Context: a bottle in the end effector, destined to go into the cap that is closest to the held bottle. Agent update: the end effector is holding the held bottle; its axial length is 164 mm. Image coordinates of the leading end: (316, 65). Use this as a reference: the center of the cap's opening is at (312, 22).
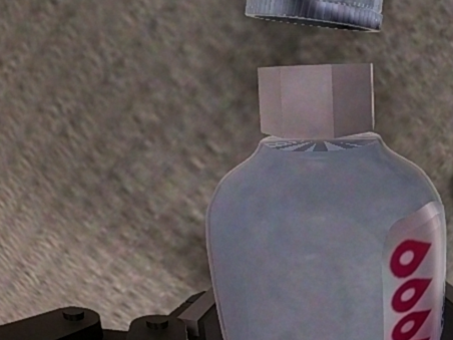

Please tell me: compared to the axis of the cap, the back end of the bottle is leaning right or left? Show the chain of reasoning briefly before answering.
Leading end at (316, 65)
50 mm back along its center line: (326, 272)
If it were straight, that would be at (294, 263)
The difference has a component of 31.6 px right
At about 4.04 px/mm, that's 31.6 / 4.04 = 7.8 mm
Its back end leans asin(7.8 / 50) = 9° that way, so its leading end points left
Final answer: right
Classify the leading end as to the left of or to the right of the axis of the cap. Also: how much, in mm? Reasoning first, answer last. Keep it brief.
Leading end at (316, 65), cap at (312, 22)
Gap along the axis ≈ 9.1 mm
Pushed straight in, it lands at (322, 23)
Its miss has a component of 9.8 px right
Scale that way ≈ 4.55 px/mm
Offset = 9.8 / 4.55 = 2.2 mm
Final answer: right, 2.2 mm
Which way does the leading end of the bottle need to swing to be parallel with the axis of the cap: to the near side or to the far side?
near side
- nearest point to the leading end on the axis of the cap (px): (307, 62)
